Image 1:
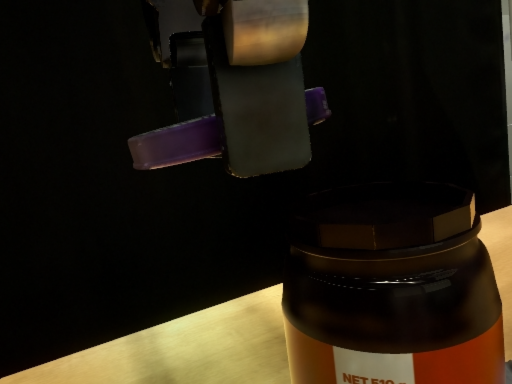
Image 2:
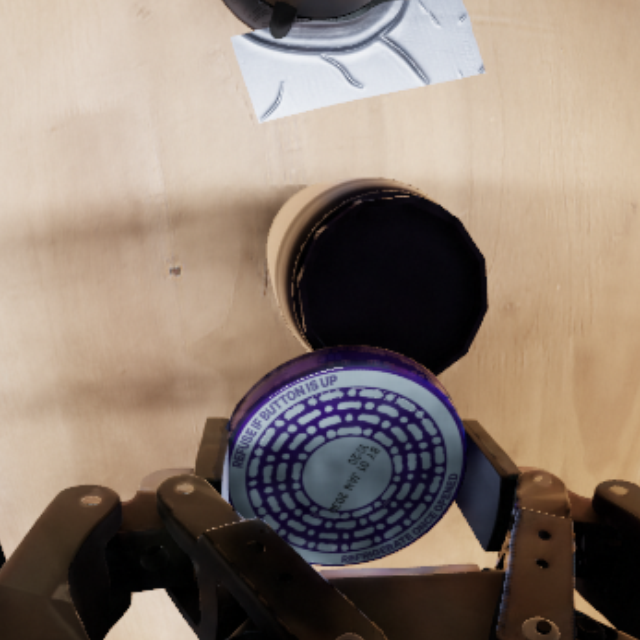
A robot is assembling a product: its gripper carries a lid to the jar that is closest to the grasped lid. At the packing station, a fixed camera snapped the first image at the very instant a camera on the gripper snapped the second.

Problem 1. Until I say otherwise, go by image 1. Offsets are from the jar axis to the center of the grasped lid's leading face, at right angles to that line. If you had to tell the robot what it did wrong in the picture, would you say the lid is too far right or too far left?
I'd say it's too far left.

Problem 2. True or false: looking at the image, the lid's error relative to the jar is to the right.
False

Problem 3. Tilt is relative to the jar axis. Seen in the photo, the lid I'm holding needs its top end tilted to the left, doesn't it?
No

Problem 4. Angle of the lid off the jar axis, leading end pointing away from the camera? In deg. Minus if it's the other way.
3

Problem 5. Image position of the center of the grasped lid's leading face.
[233, 140]

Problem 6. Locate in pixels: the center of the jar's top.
[373, 199]

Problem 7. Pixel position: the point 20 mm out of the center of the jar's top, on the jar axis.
[368, 139]

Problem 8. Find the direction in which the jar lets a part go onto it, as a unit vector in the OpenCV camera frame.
[0.14, 0.97, 0.18]

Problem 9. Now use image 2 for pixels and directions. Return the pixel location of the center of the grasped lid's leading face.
[343, 457]

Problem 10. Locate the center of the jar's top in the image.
[398, 295]

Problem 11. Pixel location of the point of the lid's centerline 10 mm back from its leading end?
[348, 479]

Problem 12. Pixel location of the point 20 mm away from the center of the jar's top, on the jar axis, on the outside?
[416, 310]

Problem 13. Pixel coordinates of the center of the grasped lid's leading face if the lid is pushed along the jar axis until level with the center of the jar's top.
[331, 420]

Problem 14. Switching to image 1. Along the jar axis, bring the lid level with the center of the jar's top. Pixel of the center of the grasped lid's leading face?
[244, 214]
